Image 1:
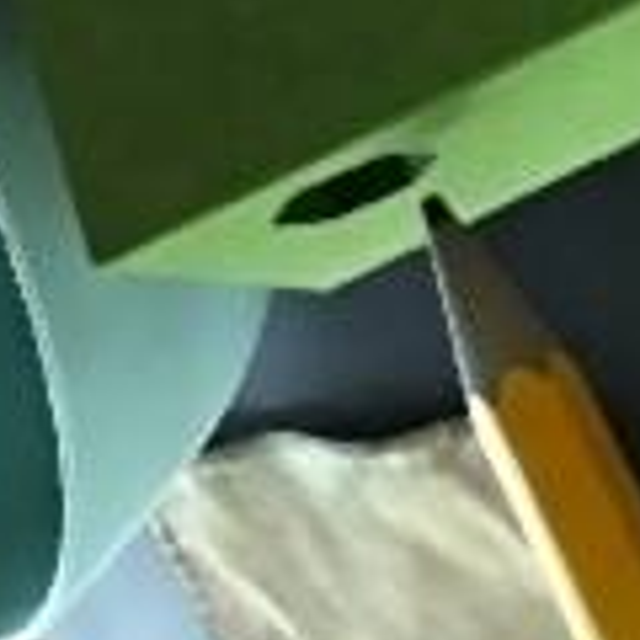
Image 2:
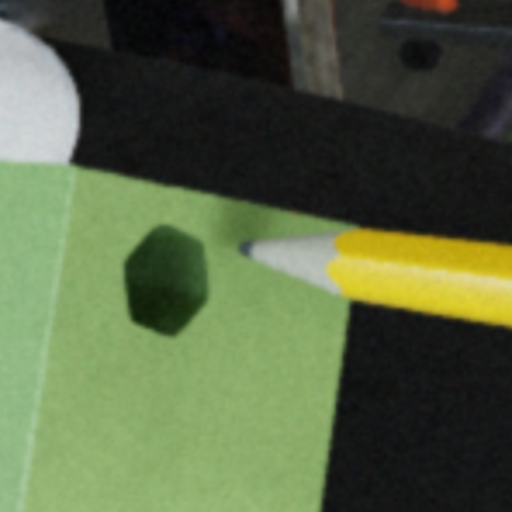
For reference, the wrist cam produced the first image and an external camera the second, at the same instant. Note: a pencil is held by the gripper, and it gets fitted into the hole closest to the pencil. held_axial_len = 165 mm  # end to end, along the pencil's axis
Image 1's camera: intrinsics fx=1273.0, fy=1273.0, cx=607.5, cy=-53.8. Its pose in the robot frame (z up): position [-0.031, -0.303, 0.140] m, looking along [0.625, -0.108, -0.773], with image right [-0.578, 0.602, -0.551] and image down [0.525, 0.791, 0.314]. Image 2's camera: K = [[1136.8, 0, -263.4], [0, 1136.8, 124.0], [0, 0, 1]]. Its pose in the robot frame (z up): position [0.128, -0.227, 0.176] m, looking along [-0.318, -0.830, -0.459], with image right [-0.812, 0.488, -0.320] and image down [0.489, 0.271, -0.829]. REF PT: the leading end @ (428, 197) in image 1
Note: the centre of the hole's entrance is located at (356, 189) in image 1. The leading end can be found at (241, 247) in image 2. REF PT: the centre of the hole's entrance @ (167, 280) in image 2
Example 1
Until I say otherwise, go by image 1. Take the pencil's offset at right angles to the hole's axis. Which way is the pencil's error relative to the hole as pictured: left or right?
Right
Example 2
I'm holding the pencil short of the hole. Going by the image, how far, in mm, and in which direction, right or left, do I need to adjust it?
5 mm, left
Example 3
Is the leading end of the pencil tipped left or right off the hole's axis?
left
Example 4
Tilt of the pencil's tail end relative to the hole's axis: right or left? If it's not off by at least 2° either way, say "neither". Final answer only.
right
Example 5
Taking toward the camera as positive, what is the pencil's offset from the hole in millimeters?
7 mm
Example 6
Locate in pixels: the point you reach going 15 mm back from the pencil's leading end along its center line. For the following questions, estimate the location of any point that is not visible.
(523, 389)
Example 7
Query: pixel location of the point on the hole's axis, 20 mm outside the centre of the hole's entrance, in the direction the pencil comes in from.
(450, 442)
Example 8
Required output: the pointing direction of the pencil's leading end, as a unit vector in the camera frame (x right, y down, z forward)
[-0.48, -0.81, 0.34]
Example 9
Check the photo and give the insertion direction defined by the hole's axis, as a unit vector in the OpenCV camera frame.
[-0.41, -0.85, 0.34]
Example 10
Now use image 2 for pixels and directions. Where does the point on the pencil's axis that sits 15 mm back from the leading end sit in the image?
(358, 264)
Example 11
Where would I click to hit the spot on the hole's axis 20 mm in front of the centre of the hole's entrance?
(305, 306)
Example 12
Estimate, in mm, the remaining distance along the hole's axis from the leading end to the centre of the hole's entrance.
4 mm
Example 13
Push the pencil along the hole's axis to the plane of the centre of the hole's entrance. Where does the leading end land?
(213, 244)
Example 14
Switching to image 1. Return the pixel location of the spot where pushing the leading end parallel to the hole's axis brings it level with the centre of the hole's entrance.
(407, 143)
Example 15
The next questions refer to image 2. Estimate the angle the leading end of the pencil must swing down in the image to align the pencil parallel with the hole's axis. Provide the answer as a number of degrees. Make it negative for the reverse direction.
0
